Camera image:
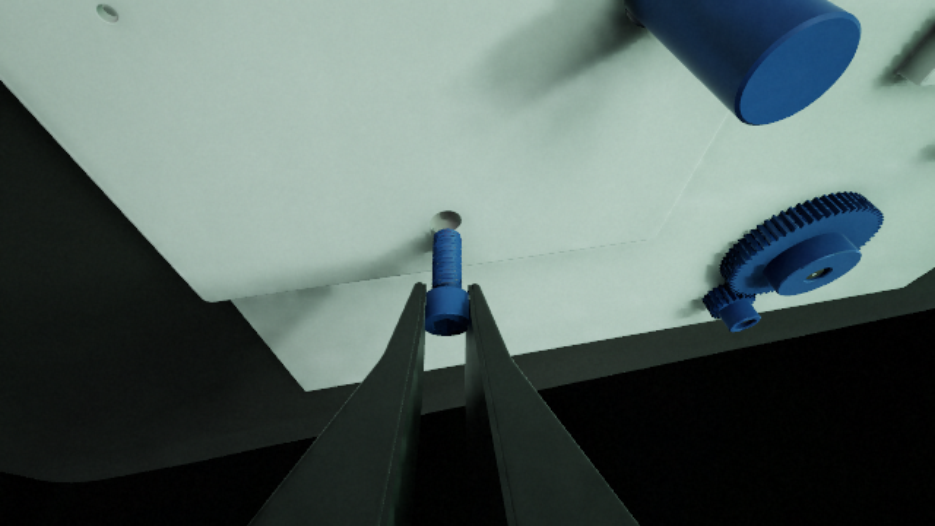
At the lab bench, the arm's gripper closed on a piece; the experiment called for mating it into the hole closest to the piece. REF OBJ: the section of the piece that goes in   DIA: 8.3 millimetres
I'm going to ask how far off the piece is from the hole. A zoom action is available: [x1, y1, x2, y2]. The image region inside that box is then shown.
[360, 190, 510, 340]
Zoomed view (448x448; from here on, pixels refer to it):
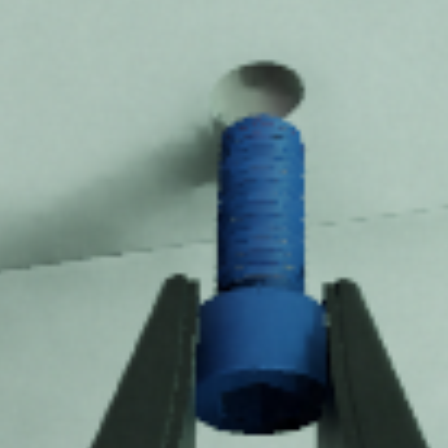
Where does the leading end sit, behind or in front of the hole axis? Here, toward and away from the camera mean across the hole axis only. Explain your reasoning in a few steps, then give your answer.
Leading end at (262, 141), hole at (257, 97)
Gap along the axis ≈ 2.7 mm
Pushed straight in, it lands at (257, 121)
Its miss has a component of 23.6 px away from the viewer
Scale that way ≈ 6.86 px/mm
Offset = 23.6 / 6.86 = 3.4 mm
Final answer: behind
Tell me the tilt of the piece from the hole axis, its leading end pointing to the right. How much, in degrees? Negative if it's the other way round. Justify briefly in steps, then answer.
Leading end at (262, 141)
20 mm back along its center line: (262, 320)
If it were straight, that would be at (299, 312)
The difference has a component of 37.4 px to the left
At about 11.4 px/mm, that's 37.4 / 11.4 = 3.3 mm
Its tail end leans asin(3.3 / 20) = 9° that way, so its leading end points to the right
Final answer: +9
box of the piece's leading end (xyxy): [219, 114, 305, 167]
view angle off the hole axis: 48°
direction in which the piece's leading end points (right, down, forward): [-0.03, -0.82, 0.57]
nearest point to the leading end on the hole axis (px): (261, 117)
